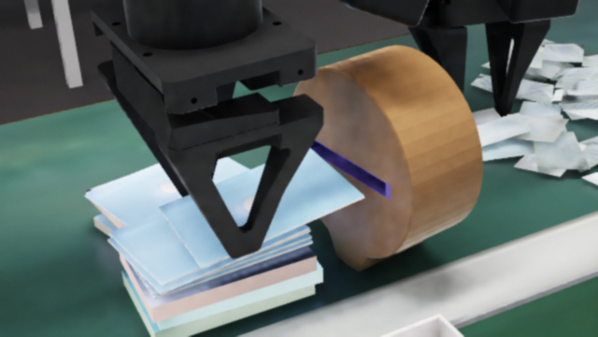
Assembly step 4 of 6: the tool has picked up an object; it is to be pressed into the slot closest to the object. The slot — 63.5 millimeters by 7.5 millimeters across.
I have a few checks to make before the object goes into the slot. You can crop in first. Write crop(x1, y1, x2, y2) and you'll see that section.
crop(130, 0, 440, 310)
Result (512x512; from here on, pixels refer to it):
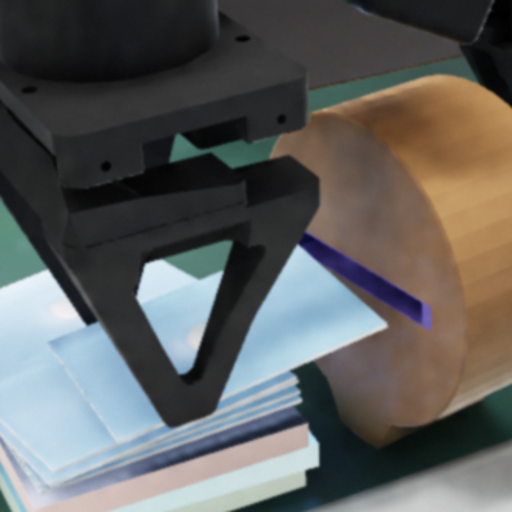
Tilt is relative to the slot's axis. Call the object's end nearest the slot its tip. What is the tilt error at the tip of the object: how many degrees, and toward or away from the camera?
11° toward the camera
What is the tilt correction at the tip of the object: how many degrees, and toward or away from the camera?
11° away from the camera
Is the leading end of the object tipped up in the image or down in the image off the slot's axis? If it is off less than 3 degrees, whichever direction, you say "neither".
neither
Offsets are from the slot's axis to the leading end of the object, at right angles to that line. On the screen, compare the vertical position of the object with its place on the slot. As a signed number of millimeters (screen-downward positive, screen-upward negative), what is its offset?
+1 mm
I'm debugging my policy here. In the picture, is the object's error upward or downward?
Downward
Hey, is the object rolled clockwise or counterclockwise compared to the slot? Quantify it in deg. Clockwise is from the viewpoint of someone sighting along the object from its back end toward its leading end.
Clockwise, 1 degree
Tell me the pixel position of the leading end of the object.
[339, 282]
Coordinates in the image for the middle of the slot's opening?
[355, 273]
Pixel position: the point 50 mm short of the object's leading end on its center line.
[193, 343]
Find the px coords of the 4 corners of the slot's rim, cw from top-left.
[294, 226], [422, 302], [422, 324], [295, 246]
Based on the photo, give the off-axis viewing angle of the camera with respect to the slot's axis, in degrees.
58 degrees
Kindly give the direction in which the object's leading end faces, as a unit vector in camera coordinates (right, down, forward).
[0.88, -0.36, 0.32]
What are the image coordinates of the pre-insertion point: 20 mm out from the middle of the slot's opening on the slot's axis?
[303, 293]
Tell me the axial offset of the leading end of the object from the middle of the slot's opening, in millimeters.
7 mm
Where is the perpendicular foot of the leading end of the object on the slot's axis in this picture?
[338, 279]
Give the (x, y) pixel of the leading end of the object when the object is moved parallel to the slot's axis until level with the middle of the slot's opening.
[356, 275]
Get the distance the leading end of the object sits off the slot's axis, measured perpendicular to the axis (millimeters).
1 mm
